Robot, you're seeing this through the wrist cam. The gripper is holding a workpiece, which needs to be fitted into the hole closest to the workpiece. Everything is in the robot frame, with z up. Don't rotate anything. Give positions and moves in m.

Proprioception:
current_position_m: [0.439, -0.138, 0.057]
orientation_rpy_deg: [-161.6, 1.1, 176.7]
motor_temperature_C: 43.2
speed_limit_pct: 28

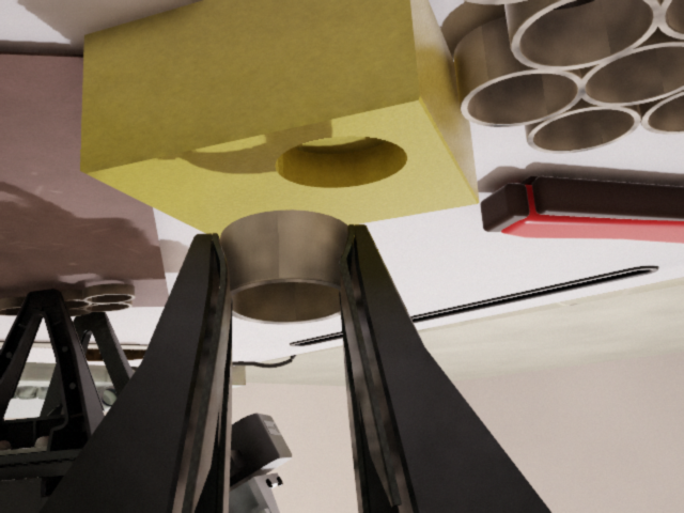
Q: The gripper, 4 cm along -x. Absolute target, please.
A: [0.399, -0.138, 0.057]
